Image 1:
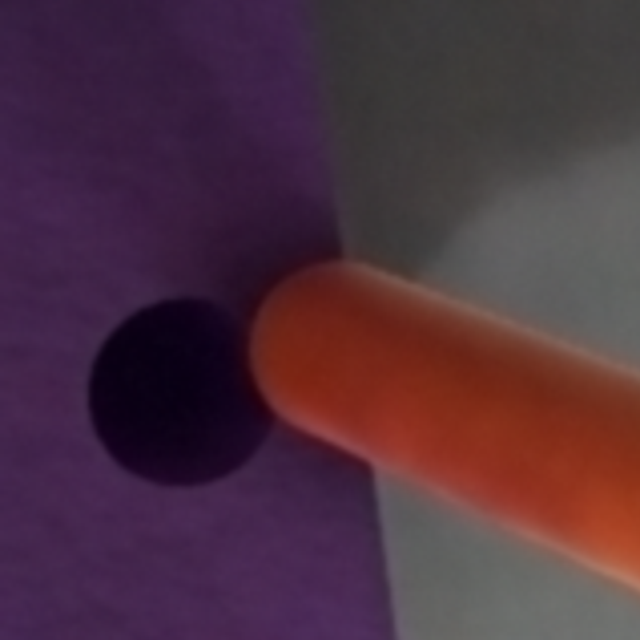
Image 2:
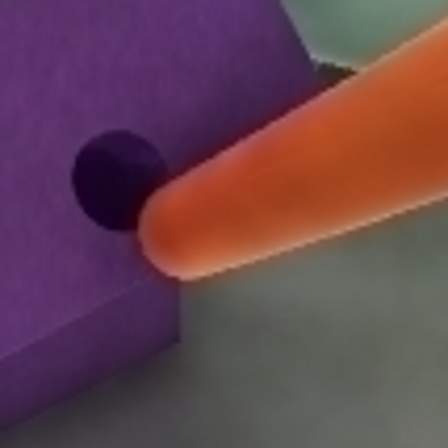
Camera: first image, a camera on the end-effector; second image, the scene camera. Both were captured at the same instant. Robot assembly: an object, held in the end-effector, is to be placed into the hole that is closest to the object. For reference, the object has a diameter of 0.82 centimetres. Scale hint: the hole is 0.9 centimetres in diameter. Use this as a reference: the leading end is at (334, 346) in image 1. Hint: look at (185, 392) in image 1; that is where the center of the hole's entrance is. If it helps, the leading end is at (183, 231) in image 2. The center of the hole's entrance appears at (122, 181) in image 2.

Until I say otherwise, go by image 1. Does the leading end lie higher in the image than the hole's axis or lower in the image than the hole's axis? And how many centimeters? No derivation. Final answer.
0.46 cm higher
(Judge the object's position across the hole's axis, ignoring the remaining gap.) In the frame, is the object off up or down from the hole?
up
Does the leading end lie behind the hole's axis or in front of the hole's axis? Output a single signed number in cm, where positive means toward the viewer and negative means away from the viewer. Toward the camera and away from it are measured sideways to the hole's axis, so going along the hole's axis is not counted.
-0.44
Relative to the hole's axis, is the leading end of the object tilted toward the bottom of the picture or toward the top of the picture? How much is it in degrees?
1° up
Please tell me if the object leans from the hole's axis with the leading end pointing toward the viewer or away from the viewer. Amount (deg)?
1° away
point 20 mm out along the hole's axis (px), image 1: (352, 463)
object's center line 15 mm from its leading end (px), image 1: (454, 399)
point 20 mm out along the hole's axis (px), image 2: (215, 129)
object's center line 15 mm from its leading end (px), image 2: (259, 197)
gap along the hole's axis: 0.32 cm
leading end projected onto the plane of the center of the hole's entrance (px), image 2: (169, 236)
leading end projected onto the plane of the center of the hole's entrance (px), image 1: (308, 337)
